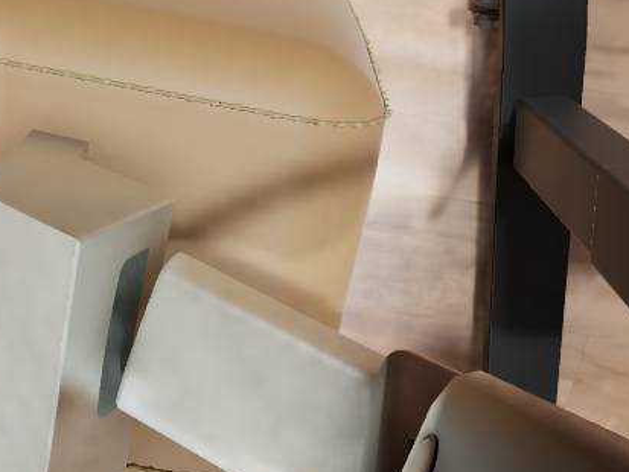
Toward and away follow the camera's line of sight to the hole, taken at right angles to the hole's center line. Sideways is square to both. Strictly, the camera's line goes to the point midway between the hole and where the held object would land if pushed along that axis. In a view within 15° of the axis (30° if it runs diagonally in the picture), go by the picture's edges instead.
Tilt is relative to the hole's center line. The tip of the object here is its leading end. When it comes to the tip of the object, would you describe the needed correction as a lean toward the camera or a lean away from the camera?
Away

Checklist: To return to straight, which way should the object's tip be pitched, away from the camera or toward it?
The tip should be pitched 15° away from the camera.

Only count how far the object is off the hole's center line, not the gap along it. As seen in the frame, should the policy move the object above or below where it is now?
Below

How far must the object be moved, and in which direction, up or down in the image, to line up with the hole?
2.3 mm down

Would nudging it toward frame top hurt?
Yes
